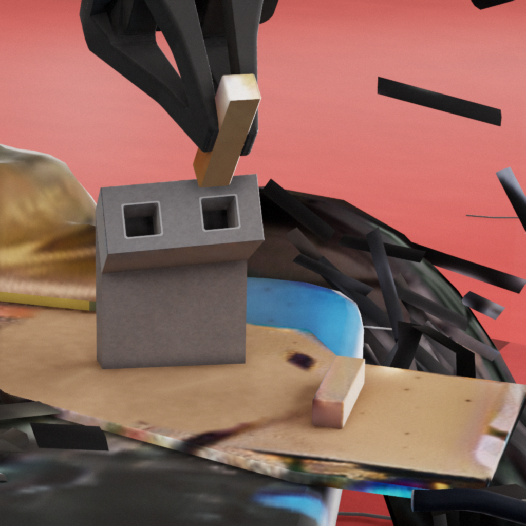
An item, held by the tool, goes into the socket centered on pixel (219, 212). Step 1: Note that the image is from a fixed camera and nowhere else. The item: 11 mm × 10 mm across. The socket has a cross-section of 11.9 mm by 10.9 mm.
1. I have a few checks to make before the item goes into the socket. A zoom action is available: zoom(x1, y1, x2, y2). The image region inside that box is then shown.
zoom(90, 70, 280, 260)
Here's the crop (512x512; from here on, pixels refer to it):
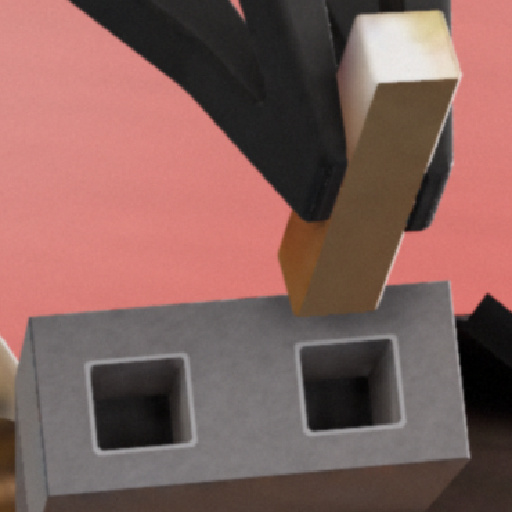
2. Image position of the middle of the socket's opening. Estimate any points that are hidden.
(350, 385)
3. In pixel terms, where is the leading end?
(326, 284)
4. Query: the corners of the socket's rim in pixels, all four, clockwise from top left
(298, 346), (392, 338), (401, 423), (308, 431)
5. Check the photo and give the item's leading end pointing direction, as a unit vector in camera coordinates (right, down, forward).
[-0.23, 0.54, 0.81]
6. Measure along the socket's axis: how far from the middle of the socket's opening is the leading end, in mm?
Can't tell exactly when looking along the axis: roughly 0 to 39 mm. A look from the side would settle it.
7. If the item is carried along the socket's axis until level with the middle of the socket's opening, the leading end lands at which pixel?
(321, 292)
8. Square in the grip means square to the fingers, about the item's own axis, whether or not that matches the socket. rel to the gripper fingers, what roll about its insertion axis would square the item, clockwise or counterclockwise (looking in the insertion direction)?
counterclockwise
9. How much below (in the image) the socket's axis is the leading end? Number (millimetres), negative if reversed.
-11.8
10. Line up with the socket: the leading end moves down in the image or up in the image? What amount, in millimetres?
11.8 mm down
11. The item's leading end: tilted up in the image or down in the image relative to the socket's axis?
Down
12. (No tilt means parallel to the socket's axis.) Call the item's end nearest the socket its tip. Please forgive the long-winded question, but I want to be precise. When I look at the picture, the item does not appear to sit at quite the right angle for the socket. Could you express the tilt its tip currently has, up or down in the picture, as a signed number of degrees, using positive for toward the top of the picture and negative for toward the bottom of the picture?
-25.4°
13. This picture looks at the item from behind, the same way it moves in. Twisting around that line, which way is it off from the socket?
Counterclockwise.
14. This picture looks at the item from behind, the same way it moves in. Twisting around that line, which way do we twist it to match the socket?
Clockwise.
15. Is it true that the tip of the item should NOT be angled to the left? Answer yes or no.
yes
